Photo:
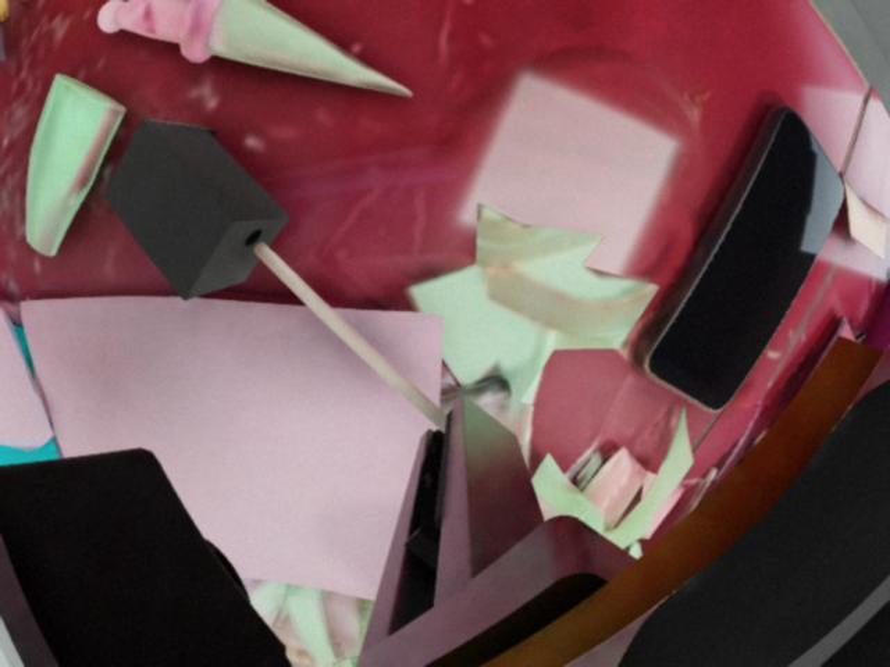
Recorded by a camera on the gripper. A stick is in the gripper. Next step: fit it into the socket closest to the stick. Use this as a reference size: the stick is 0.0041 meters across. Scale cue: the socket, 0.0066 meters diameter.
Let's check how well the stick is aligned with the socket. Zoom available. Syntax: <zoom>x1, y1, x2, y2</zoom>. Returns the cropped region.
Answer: <zoom>190, 180, 330, 320</zoom>
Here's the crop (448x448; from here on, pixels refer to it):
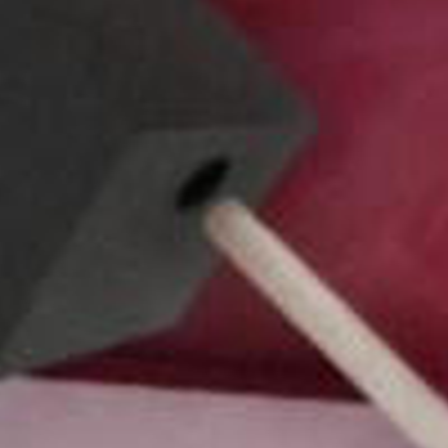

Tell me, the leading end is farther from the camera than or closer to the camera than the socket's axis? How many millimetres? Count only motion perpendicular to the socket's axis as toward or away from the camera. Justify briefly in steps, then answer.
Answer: Leading end at (219, 213), socket at (202, 184)
Gap along the axis ≈ 3.2 mm
Pushed straight in, it lands at (197, 190)
Its miss has a component of 1.3 px farther from the camera
Scale that way ≈ 4.03 px/mm
Offset = 1.3 / 4.03 = 0.3 mm
Answer: 0.3 mm farther

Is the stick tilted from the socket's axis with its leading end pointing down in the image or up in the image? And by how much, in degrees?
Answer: 1° down

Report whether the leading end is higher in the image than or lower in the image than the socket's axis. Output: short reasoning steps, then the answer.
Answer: Leading end at (219, 213), socket at (202, 184)
Gap along the axis ≈ 3.2 mm
Pushed straight in, it lands at (197, 190)
Its miss has a component of 7.8 px down in the image
Scale that way ≈ 10.74 px/mm
Offset = 7.8 / 10.74 = 0.7 mm
Answer: lower

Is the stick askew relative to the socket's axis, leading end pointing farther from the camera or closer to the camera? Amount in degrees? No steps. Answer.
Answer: 9° farther

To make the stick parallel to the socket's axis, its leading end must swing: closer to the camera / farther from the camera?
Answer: closer

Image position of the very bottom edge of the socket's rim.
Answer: (176, 209)

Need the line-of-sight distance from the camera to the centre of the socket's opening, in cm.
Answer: 13.4 cm

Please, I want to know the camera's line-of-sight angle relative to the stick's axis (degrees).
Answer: 59

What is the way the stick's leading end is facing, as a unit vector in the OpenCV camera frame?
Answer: [-0.74, -0.66, 0.08]
